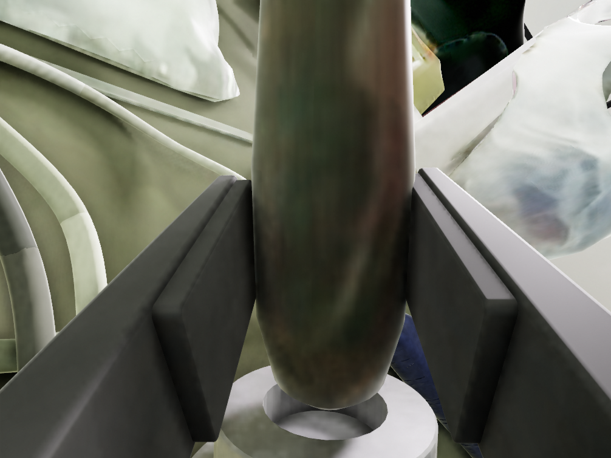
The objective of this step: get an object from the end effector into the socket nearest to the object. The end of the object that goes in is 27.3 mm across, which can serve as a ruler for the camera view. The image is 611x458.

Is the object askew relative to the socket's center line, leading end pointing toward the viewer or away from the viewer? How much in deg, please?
away, 15°
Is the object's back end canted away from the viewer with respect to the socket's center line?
no
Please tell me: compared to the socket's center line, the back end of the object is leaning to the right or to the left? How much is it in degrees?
left, 1°
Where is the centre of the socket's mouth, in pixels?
(324, 401)
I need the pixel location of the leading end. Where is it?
(328, 390)
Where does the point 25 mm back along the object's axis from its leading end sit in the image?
(329, 295)
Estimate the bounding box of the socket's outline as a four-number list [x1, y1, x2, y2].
[262, 374, 387, 439]
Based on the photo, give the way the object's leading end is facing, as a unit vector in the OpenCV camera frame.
[0.00, 0.96, 0.28]
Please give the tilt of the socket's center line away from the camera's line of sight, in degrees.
63°
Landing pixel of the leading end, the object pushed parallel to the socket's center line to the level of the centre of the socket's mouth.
(327, 401)
